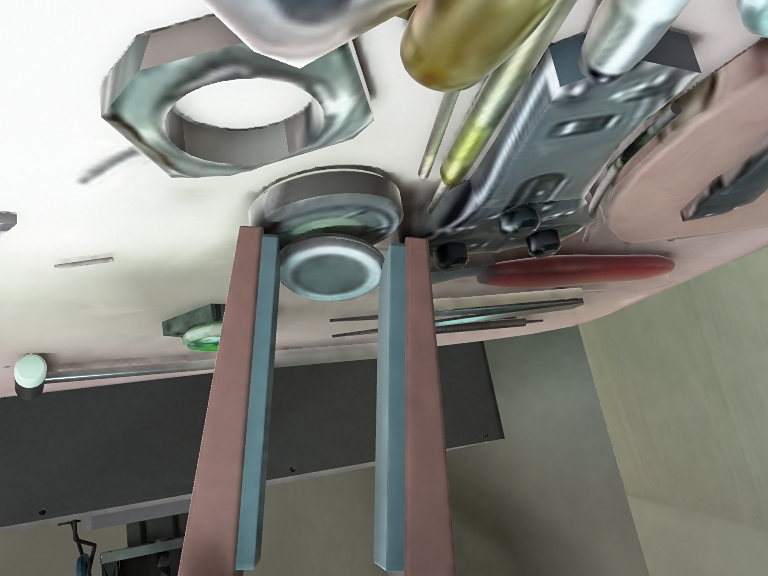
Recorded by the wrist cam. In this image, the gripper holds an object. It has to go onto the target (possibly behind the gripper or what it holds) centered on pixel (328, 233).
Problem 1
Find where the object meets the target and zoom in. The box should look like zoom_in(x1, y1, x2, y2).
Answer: zoom_in(190, 50, 490, 350)
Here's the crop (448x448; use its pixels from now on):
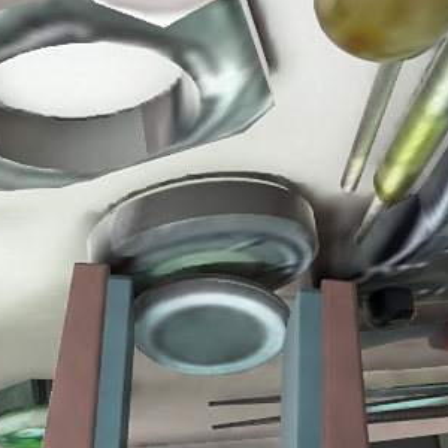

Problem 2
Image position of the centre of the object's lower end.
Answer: x=210, y=319

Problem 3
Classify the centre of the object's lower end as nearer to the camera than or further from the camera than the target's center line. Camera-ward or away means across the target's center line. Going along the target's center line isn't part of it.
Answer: Further

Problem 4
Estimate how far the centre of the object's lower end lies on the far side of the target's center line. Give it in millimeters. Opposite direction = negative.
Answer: +6.6

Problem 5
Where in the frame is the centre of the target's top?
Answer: x=207, y=273

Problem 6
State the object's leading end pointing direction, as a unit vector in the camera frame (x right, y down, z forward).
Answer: [-0.02, -0.84, 0.54]

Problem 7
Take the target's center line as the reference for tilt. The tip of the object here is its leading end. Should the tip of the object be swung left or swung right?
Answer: It should be swung left.

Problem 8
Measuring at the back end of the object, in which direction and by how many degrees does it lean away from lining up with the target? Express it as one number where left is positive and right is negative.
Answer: +9°

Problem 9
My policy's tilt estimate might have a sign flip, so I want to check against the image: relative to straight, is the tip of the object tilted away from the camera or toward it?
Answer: The tip is tilted away from the camera.

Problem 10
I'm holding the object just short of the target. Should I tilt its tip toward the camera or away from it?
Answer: Toward the camera.

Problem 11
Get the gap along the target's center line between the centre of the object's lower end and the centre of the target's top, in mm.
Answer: 4.6

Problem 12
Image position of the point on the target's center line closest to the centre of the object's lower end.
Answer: x=212, y=303

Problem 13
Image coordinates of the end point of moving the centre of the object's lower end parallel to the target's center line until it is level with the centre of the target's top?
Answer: x=206, y=290

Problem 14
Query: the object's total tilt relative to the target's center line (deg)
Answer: 19
